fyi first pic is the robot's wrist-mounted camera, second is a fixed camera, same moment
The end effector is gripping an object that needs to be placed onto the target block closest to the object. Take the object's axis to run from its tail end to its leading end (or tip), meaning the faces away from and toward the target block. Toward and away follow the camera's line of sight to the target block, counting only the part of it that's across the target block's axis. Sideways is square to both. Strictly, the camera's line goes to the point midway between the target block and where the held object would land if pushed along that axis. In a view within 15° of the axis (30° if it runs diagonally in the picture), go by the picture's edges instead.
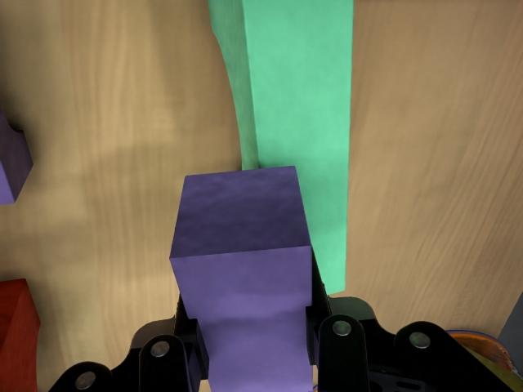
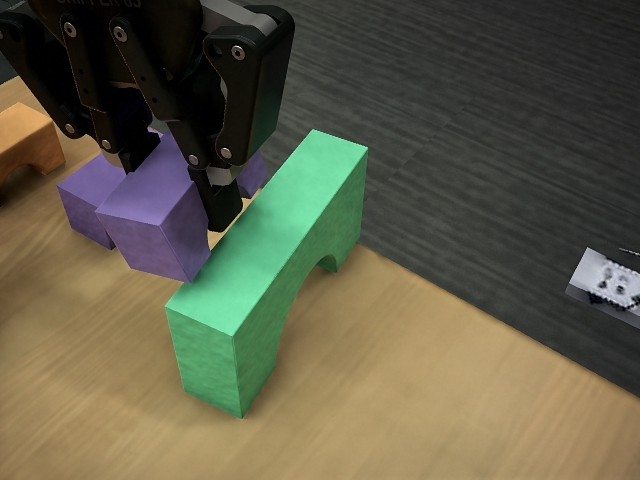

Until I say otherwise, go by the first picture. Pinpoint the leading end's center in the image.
(251, 250)
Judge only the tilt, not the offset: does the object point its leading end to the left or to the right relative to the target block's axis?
Right
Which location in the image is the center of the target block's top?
(305, 161)
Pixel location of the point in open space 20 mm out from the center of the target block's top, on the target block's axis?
(326, 186)
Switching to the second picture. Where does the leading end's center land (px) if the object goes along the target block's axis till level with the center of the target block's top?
(204, 234)
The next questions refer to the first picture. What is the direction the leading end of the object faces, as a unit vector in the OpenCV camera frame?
[-0.04, -0.61, 0.80]
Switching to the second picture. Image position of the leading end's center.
(202, 219)
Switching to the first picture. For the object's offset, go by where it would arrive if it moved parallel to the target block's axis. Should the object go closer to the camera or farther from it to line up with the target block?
Closer
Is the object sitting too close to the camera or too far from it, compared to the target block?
Too far
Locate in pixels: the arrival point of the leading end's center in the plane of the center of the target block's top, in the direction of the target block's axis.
(245, 235)
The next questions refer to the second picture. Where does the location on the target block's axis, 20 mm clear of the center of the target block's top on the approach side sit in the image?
(277, 188)
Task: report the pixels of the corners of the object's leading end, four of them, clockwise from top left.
(211, 165), (269, 174), (191, 283), (129, 268)
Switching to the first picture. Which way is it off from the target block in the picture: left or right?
Left
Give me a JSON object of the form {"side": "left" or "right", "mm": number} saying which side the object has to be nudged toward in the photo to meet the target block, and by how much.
{"side": "right", "mm": 35.1}
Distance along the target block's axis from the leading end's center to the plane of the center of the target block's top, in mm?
10.2 mm
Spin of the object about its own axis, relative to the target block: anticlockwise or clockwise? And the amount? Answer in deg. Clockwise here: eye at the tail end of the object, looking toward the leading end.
Anticlockwise, 1°
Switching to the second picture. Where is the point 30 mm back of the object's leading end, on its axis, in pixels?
(179, 173)
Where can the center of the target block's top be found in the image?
(278, 217)
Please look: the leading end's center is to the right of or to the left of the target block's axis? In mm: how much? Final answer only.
Left, 37.9 mm
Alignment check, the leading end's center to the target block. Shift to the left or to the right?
Right
